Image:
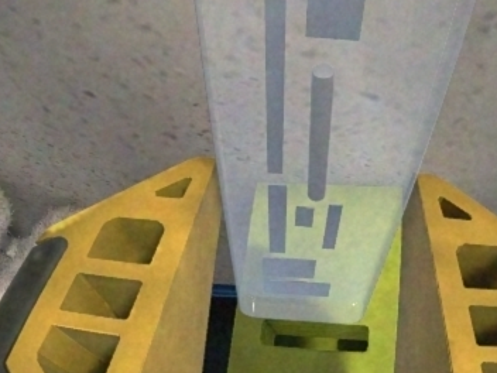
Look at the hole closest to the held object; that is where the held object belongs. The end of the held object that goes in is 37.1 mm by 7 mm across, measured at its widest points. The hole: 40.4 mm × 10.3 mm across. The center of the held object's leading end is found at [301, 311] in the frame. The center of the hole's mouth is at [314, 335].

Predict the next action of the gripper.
Tilt the held object's rear end 9° to the left and 6° toward the bottom of the picture, pivoting on its leading end. Roll it 3° clockwise, as seen from its rear end. Then slide it straight in.
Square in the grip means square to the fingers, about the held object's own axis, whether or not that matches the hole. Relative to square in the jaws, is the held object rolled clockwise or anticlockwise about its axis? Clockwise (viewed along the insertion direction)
Anticlockwise
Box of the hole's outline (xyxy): [259, 318, 369, 352]
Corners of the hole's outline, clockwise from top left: [262, 318], [369, 325], [367, 352], [259, 344]
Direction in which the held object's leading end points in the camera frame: [-0.02, 0.57, 0.82]
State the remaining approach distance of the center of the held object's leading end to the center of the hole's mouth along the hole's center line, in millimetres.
Hard to tell when looking along the axis: roughly 25 to 46 mm. A look from the side would settle it.
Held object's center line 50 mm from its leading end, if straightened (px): [273, 254]
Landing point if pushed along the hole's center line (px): [313, 336]
